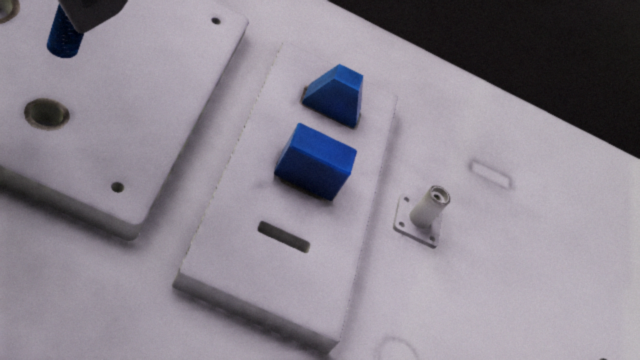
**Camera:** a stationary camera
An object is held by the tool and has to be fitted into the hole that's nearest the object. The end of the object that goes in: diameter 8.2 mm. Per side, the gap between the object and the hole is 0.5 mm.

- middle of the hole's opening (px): [46, 114]
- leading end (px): [62, 48]
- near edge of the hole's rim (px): [44, 125]
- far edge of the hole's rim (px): [49, 102]
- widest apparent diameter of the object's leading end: 33 px
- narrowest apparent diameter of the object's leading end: 20 px
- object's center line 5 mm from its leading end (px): [66, 34]
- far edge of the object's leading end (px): [64, 38]
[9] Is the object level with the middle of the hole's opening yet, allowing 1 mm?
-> no
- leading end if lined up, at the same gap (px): [60, 43]
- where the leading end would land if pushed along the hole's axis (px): [48, 118]
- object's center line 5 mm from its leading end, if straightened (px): [64, 34]
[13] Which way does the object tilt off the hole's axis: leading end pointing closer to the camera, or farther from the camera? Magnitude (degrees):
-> 2° closer
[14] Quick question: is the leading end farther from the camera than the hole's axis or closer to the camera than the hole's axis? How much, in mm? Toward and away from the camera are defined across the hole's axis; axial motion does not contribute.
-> 1.6 mm closer
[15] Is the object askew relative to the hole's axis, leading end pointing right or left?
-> left
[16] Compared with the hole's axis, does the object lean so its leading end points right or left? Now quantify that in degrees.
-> 5° left
